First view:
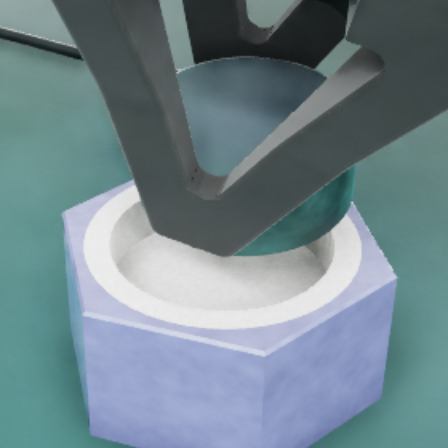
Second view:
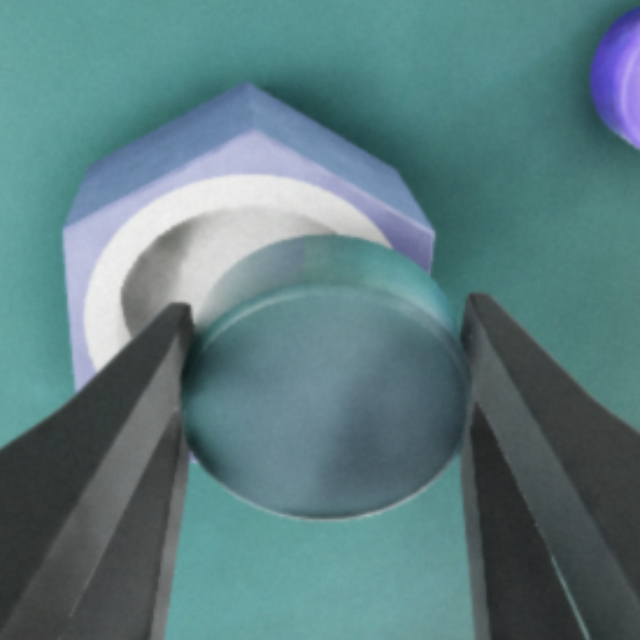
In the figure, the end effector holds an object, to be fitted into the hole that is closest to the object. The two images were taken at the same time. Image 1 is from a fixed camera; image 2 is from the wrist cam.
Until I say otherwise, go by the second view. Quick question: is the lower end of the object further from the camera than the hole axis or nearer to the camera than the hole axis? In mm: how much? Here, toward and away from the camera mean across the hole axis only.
3.0 mm further
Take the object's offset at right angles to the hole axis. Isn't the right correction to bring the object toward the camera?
Yes
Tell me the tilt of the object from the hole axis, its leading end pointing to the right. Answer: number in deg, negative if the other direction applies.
7
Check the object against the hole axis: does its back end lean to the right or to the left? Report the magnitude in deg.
7° left
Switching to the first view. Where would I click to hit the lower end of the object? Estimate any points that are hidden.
(244, 184)
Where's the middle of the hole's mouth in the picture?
(220, 240)
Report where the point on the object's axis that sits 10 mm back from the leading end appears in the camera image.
(245, 140)
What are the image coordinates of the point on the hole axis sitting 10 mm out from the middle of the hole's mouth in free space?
(221, 193)
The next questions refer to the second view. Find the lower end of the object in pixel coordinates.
(325, 354)
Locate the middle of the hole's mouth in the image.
(249, 329)
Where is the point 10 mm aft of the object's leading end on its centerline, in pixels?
(325, 394)
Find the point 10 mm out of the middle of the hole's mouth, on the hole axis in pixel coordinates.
(252, 365)
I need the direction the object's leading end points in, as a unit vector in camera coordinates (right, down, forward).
[0.00, -0.28, 0.96]
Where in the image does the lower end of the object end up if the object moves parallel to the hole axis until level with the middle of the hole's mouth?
(320, 335)
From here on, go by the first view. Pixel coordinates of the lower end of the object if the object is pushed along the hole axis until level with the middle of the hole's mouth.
(243, 210)
